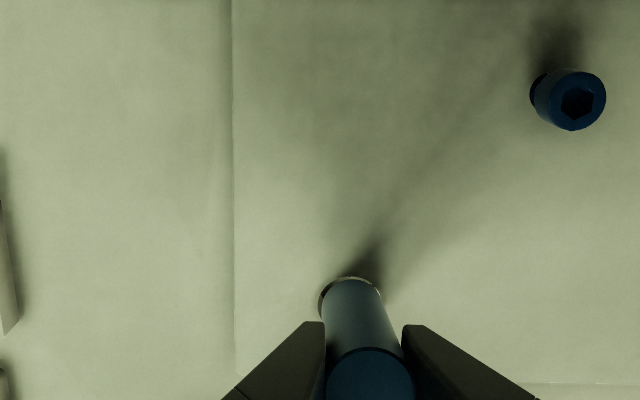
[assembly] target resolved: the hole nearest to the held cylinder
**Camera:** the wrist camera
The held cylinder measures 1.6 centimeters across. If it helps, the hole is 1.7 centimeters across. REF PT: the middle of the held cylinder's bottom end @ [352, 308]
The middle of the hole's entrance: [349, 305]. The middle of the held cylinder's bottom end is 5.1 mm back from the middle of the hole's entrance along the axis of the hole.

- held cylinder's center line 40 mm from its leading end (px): [364, 370]
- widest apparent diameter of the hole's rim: 63 px
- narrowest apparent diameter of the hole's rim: 56 px
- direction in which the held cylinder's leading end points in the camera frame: [0.00, -0.09, 1.00]
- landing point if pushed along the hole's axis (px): [350, 299]
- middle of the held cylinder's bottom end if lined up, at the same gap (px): [351, 315]
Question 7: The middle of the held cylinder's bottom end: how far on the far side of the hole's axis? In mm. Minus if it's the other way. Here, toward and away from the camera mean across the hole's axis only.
-1.9
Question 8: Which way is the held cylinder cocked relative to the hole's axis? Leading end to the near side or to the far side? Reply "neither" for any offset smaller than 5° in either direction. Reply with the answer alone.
far side
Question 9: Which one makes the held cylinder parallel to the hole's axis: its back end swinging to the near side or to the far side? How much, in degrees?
far side, 14°
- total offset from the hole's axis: 2.0 mm
